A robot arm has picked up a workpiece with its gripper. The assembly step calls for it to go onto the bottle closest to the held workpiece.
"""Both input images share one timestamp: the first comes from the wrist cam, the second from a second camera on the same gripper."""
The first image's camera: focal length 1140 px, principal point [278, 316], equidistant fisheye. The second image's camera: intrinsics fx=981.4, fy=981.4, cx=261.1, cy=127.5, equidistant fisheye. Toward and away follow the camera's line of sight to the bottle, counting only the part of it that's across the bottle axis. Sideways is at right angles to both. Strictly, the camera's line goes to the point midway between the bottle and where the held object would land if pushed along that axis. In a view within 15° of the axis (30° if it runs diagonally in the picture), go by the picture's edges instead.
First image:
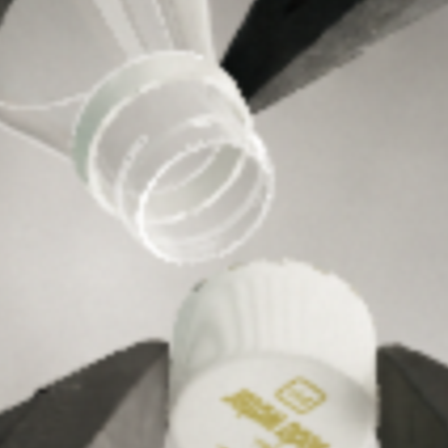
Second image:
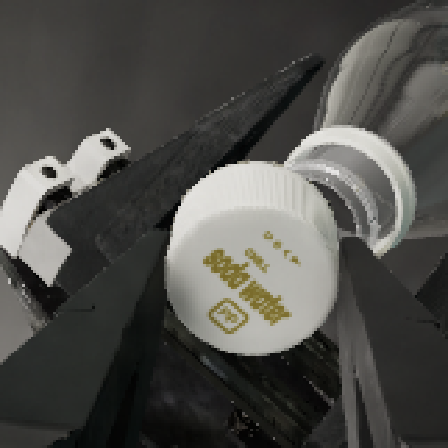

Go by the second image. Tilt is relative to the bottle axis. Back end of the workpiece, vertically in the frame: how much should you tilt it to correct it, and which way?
19°, up

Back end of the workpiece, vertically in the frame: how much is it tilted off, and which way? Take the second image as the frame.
19°, down

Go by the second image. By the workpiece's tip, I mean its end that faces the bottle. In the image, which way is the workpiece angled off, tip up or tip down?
Tip up

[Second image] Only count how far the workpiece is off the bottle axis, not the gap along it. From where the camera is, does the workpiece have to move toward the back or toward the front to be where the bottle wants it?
back

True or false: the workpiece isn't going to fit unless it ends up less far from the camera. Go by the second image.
False

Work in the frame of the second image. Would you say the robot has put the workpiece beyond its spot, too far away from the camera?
No

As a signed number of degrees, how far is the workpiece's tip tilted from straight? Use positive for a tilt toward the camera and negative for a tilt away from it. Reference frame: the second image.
-18°

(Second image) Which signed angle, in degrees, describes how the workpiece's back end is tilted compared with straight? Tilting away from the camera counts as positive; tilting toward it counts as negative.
-18°

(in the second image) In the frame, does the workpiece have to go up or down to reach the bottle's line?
It has to go down in the frame.

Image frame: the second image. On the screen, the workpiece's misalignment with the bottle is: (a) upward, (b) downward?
(a) upward

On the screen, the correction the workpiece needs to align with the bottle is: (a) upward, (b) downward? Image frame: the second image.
(b) downward
